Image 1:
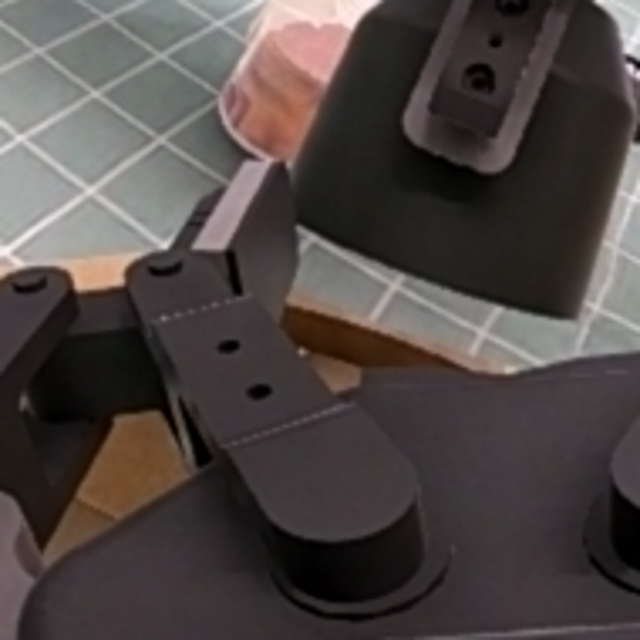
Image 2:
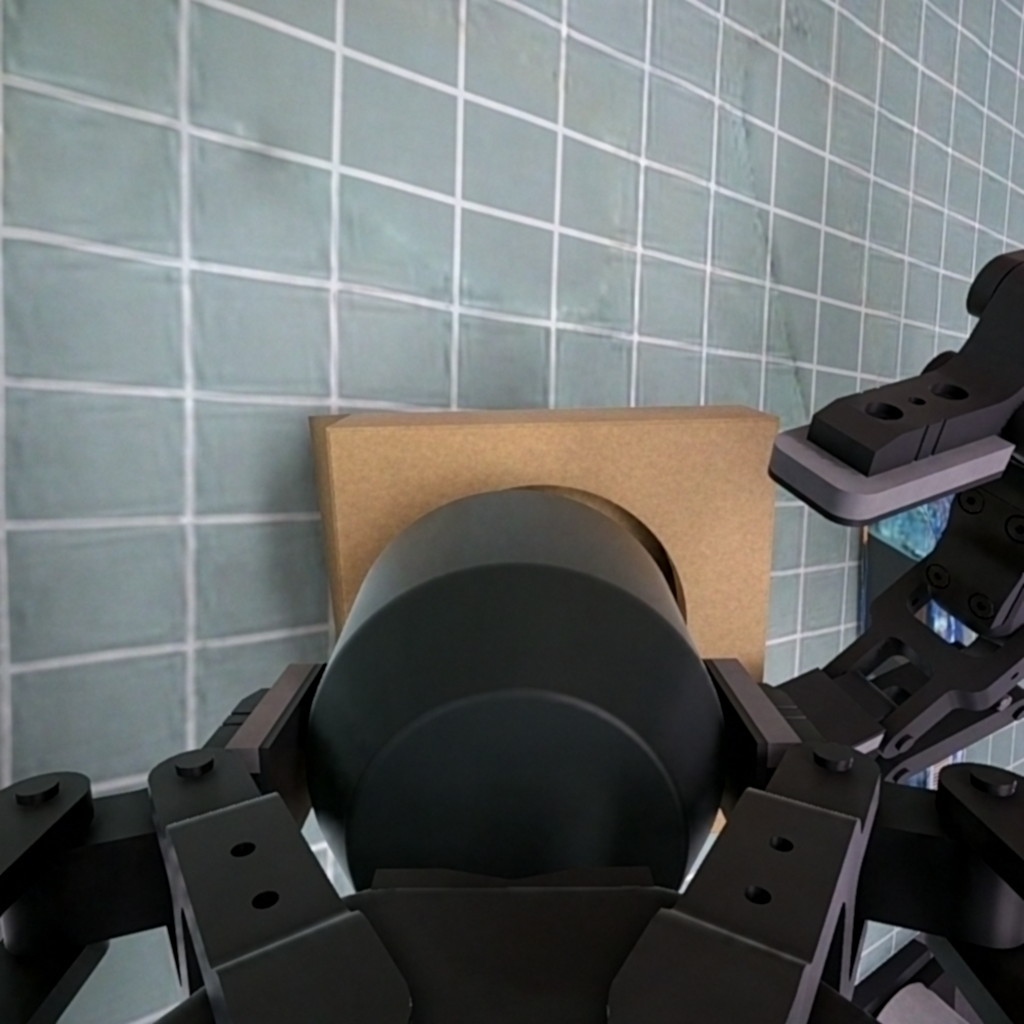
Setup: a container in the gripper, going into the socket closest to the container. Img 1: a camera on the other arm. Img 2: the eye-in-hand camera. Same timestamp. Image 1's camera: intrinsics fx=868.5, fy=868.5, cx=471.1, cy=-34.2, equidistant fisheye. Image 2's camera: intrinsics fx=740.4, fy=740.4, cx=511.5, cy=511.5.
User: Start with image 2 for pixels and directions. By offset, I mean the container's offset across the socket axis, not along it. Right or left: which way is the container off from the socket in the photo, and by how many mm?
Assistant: Left, 7 mm
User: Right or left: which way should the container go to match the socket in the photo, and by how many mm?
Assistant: Right, 7 mm
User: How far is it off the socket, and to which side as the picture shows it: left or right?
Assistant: 7 mm to the left
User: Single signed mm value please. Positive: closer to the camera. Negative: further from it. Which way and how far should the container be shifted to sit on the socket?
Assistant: -5
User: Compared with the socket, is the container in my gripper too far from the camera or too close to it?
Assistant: It's too close to the camera.
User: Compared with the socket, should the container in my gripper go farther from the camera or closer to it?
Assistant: It should go farther from the camera.
